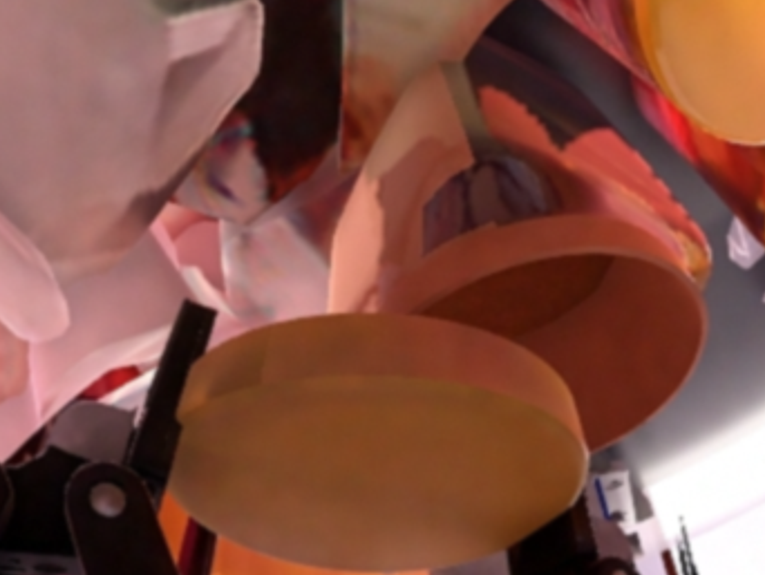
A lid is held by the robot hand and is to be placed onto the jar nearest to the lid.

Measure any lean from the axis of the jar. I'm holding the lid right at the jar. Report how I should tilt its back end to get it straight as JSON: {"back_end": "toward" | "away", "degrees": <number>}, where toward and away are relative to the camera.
{"back_end": "away", "degrees": 2}
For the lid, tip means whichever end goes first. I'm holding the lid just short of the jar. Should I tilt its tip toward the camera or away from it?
Toward the camera.
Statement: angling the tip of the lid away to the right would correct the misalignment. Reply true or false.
false
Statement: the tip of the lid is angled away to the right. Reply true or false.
true
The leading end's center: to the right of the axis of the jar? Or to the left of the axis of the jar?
Left
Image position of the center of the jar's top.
(543, 389)
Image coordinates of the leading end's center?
(372, 457)
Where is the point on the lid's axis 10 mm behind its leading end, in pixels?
(371, 502)
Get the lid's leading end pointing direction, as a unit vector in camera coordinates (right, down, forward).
[-0.01, -0.55, 0.83]
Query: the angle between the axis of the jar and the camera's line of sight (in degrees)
56
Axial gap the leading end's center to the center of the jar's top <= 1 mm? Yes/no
No
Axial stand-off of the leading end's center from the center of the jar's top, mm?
10 mm
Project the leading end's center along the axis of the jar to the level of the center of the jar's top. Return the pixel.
(371, 416)
